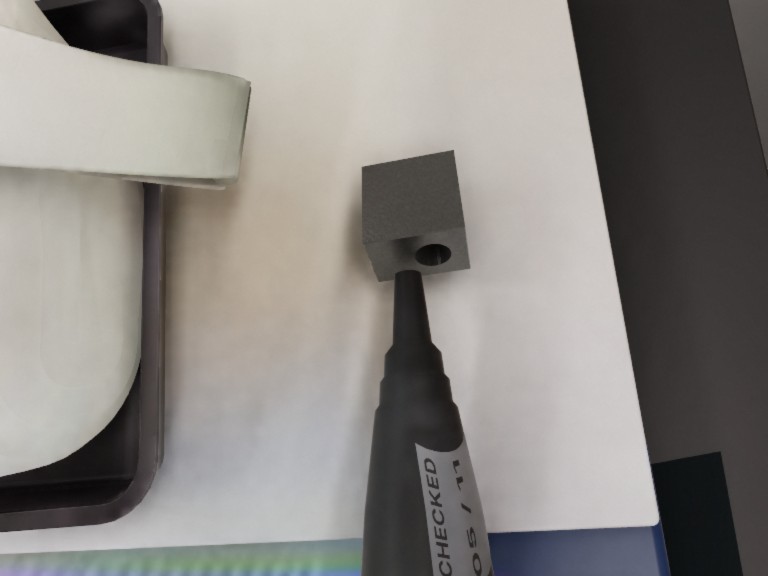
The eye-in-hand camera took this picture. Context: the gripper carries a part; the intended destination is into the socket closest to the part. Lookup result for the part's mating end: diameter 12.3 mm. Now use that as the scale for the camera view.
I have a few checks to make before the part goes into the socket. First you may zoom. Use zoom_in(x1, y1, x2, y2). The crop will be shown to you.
zoom_in(330, 220, 480, 370)
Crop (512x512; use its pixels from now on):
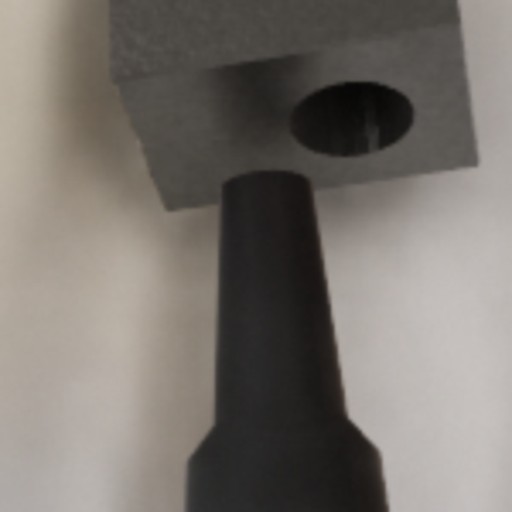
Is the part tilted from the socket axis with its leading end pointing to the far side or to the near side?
near side
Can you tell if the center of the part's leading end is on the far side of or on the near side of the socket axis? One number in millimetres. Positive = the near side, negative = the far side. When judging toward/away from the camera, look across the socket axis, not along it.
-2.8
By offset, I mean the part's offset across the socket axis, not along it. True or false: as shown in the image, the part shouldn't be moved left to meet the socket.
True
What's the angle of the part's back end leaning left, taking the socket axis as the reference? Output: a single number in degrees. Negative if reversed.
0.7
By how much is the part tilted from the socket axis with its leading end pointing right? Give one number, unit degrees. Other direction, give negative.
0.7
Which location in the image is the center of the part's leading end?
[266, 186]
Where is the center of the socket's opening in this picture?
[351, 120]
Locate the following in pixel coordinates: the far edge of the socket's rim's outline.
[353, 156]
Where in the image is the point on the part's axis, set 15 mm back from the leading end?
[274, 320]
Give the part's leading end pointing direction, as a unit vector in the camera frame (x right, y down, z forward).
[-0.04, -0.94, 0.33]
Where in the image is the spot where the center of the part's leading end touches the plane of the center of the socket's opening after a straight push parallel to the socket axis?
[263, 142]
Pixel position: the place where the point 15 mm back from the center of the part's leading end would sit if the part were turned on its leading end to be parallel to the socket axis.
[274, 306]
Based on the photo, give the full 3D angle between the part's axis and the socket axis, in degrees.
13.7
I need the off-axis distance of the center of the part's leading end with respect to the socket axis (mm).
10.2
